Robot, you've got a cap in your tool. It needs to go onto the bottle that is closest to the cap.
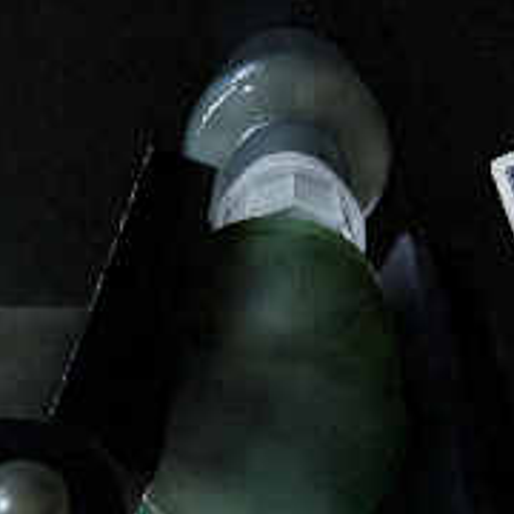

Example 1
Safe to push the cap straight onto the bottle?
Not yet. Swing the cap's back end 13° nearer to the camera, pivoting on its leading end. Shift the cap 1.9 mm to the right and 3.5 mm further from the camera. Then slide it straight on.
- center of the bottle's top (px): [289, 265]
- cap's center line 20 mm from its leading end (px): [268, 458]
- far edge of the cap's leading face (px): [273, 397]
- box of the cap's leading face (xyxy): [162, 214, 384, 396]
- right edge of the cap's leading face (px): [384, 309]
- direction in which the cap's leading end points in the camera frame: [-0.05, -0.36, 0.93]
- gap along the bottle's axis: 21.9 mm
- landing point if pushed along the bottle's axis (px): [276, 242]
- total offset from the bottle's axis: 3.9 mm
